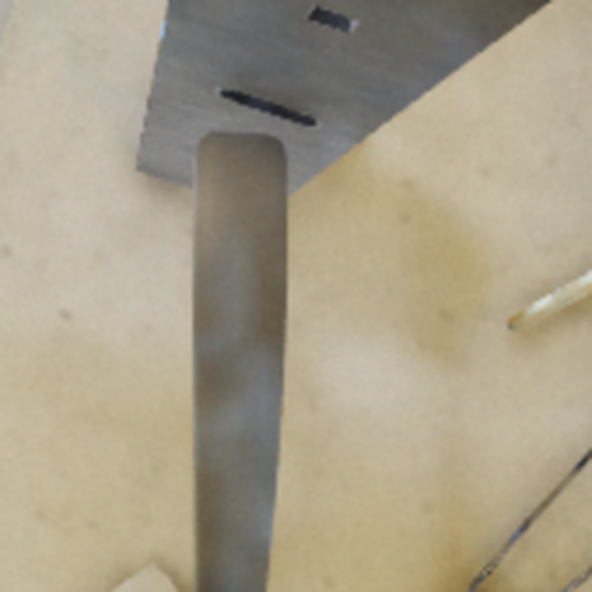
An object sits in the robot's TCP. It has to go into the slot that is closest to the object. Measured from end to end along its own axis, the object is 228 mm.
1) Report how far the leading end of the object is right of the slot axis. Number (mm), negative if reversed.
-3.0
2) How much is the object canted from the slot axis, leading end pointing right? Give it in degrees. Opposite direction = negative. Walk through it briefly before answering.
Leading end at (241, 133)
50 mm back along its center line: (235, 449)
If it were straight, that would be at (145, 432)
The difference has a component of 90.0 px right
At about 6.46 px/mm, that's 90.0 / 6.46 = 13.9 mm
Its tail end leans asin(13.9 / 50) = 16° that way, so its leading end points left
Final answer: -16
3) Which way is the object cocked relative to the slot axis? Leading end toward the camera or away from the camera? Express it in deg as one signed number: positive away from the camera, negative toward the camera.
5
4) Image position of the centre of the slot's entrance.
(268, 107)
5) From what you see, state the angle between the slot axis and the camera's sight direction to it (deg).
76
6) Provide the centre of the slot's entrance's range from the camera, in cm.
18.5 cm
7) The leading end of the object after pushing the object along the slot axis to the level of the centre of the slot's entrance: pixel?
(254, 90)
